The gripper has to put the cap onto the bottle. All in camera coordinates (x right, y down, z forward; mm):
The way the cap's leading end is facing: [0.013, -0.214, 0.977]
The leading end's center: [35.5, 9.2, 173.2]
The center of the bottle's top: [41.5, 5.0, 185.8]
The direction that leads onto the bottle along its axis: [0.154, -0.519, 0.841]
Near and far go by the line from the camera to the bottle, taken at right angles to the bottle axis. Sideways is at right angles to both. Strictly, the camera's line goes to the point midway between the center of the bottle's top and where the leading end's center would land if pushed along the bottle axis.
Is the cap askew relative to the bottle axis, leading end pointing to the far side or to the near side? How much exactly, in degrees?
Far side, 18 degrees
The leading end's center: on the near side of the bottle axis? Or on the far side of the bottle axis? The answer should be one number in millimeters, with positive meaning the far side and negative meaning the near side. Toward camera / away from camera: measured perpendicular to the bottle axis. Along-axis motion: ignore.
-4
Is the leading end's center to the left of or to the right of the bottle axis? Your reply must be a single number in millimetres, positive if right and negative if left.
-3
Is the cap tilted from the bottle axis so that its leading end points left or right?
Left
